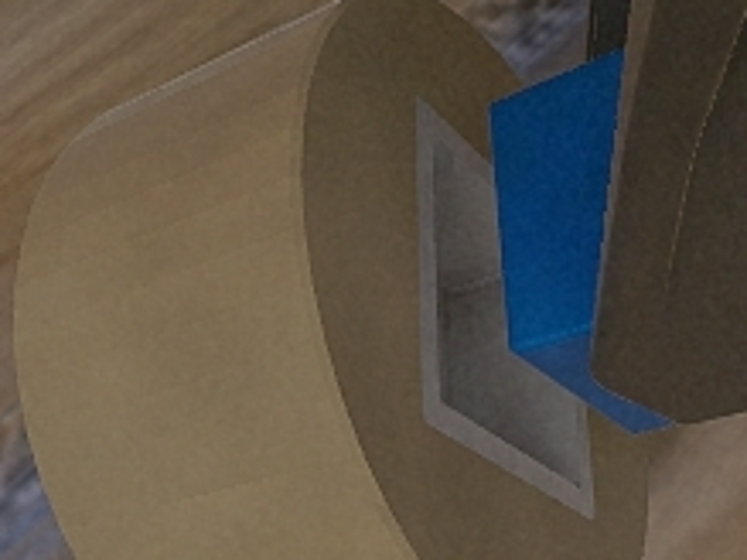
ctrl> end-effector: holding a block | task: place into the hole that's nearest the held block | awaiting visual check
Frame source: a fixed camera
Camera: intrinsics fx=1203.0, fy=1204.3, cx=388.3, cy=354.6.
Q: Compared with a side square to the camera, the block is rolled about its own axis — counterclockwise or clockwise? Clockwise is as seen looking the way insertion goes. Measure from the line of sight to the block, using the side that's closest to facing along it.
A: Clockwise
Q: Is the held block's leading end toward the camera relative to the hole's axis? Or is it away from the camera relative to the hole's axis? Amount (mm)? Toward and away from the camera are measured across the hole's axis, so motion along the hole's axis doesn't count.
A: Toward, 2.7 mm
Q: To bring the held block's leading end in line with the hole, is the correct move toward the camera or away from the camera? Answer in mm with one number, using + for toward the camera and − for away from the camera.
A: -2.7
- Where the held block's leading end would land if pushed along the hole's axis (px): [491, 297]
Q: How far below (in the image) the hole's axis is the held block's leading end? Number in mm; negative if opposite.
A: -2.4
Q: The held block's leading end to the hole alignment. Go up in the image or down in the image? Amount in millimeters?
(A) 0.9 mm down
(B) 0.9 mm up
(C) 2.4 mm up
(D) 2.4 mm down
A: D
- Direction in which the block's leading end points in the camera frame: [-0.83, 0.26, 0.50]
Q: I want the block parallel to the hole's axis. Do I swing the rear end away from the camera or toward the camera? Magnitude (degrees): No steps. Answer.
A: 0 degrees
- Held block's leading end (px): [560, 276]
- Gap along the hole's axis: 7.4 mm
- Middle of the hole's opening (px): [509, 317]
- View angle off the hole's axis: 66 degrees
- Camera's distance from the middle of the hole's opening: 12.0 cm
